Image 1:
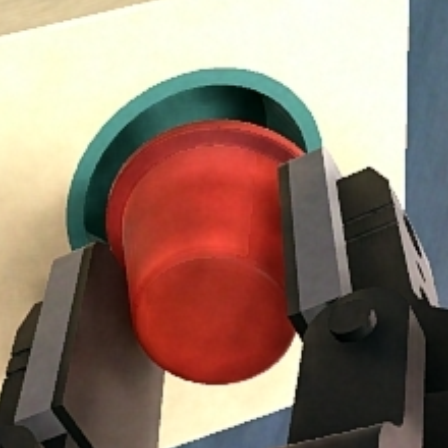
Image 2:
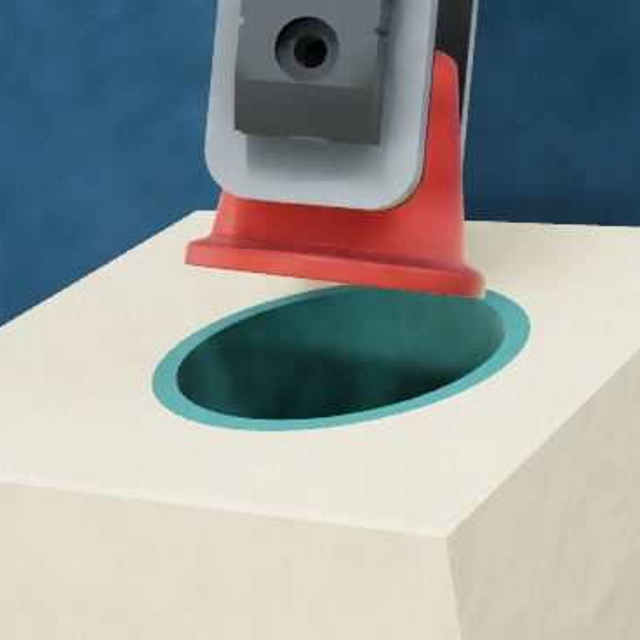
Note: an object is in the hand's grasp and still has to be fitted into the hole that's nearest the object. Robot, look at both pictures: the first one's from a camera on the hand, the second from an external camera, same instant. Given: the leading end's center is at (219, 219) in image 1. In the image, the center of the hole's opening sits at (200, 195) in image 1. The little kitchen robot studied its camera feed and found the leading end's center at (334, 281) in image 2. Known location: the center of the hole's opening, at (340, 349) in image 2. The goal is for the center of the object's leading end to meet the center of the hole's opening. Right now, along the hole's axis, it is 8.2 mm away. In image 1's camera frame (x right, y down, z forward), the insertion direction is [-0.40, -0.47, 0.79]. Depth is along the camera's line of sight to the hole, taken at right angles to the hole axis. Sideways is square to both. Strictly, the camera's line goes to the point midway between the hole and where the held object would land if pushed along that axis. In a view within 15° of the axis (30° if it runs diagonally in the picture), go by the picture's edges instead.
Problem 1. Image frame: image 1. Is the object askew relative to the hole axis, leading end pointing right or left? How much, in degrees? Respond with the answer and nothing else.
Right, 20.2°

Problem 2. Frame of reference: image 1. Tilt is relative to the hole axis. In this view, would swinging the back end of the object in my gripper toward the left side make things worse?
Yes

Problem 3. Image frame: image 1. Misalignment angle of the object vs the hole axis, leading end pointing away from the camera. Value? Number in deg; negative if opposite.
14.4

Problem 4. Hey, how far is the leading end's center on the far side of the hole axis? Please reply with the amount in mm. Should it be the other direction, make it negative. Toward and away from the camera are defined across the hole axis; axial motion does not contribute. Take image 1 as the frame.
-0.6

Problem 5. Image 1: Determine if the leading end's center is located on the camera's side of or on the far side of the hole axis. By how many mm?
Camera's side, 0.6 mm

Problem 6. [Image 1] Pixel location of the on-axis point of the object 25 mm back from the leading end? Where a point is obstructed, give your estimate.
(215, 318)

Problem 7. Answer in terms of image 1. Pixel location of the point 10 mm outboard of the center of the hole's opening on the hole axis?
(225, 228)

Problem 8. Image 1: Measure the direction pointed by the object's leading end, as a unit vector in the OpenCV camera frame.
[0.02, -0.50, 0.87]

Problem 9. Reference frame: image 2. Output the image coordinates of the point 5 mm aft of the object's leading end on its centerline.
(339, 237)

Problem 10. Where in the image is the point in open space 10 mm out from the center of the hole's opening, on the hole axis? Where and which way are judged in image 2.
(326, 267)

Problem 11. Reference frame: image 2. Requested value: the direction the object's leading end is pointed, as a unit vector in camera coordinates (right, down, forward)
[-0.11, 0.99, -0.01]

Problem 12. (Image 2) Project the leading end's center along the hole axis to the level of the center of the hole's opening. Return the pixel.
(346, 349)

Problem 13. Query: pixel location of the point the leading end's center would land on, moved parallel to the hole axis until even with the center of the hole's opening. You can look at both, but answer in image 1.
(198, 192)
